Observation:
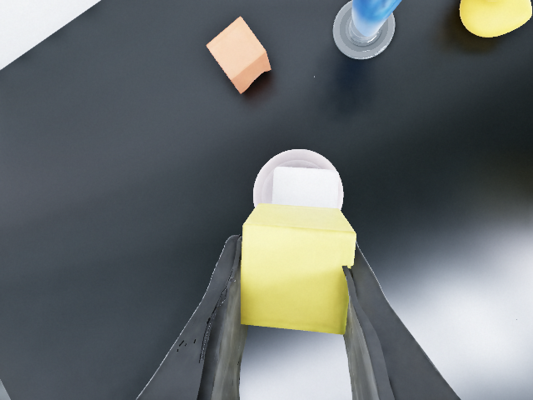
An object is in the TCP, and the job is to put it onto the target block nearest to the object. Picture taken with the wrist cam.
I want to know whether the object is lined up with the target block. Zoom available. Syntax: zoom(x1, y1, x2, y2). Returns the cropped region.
zoom(170, 100, 390, 320)
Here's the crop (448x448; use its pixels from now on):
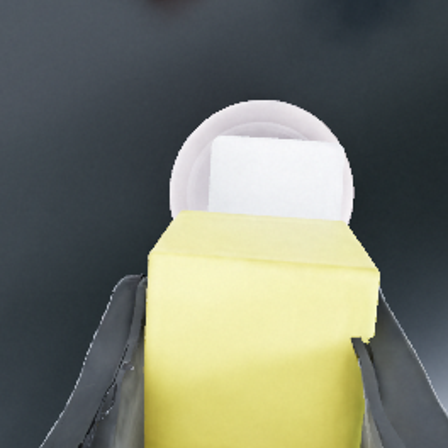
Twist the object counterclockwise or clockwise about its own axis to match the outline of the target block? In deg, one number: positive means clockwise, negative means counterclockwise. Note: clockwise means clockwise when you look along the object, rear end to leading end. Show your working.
Across its leading end, its midline runs from (176, 287) to (338, 300)
Matched to the target block, that would run from (176, 287) to (338, 301)
So it's rolled about 0°
Answer: 0
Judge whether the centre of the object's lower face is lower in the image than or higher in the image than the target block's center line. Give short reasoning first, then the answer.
Leading end at (256, 294), target block at (274, 204)
Gap along the axis ≈ 23.8 mm
Pushed straight on, it lands at (258, 272)
Its miss has a component of 69.1 px down in the image
Scale that way ≈ 3.92 px/mm
Offset = 69.1 / 3.92 = 17.6 mm
Answer: Lower
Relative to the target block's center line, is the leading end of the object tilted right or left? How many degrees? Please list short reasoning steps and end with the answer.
Leading end at (256, 294)
30 mm back along its center line: (254, 358)
If it were straight, that would be at (252, 337)
The difference has a component of 2.4 px right
At about 6.29 px/mm, that's 2.4 / 6.29 = 0.4 mm
Its rear end leans asin(0.4 / 30) = 1° that way, so its leading end points left
Answer: 1° left
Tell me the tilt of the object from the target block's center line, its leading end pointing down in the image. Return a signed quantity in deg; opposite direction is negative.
-7
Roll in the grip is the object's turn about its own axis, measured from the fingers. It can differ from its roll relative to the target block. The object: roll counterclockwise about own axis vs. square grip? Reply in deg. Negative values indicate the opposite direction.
-7
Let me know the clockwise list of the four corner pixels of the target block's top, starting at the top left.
(213, 137), (345, 144), (335, 271), (206, 260)
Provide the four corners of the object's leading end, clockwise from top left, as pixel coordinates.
(179, 208), (346, 219), (330, 377), (173, 362)
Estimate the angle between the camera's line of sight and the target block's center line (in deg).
4
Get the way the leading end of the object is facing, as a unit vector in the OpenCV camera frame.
[0.11, -0.19, 0.98]
